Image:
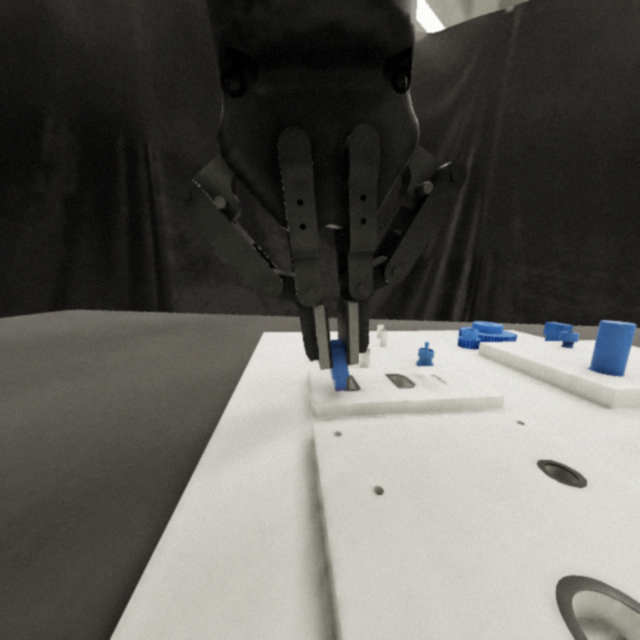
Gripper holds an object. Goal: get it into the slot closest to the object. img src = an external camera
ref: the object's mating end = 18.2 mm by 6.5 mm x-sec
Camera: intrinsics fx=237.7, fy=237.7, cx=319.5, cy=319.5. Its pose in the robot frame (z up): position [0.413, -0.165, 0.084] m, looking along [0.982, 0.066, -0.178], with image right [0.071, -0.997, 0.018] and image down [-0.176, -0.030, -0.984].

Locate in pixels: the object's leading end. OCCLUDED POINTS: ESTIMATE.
(337, 381)

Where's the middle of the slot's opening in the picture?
(348, 382)

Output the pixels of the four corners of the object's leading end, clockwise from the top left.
(329, 373), (339, 371), (346, 390), (335, 391)

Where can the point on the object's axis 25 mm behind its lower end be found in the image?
(335, 346)

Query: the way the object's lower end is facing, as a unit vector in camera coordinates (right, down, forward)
[0.08, 0.91, 0.41]

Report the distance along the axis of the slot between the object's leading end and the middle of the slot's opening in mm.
5.2 mm

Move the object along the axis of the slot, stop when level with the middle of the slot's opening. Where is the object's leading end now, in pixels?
(337, 388)

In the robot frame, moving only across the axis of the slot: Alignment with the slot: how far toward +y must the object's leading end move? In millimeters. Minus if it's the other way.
-6.9

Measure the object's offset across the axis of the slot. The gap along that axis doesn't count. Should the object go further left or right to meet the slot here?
right

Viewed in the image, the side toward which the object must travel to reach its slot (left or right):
Right

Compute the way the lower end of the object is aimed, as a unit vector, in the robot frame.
[0.25, -0.08, -0.97]

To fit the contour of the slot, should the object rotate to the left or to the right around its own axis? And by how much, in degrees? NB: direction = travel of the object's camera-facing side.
left, 1°

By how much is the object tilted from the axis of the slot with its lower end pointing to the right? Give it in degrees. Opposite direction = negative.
4

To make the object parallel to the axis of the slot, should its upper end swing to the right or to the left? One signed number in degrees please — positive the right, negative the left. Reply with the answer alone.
4

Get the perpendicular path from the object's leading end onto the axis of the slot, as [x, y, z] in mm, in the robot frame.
[10.2, -6.9, 0.0]

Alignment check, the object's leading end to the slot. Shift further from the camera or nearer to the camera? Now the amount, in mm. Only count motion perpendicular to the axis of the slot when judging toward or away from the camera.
further, 10.4 mm

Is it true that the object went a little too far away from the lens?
No

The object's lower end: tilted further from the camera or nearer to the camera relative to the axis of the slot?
further

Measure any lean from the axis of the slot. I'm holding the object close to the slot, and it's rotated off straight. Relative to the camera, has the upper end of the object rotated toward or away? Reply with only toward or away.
toward
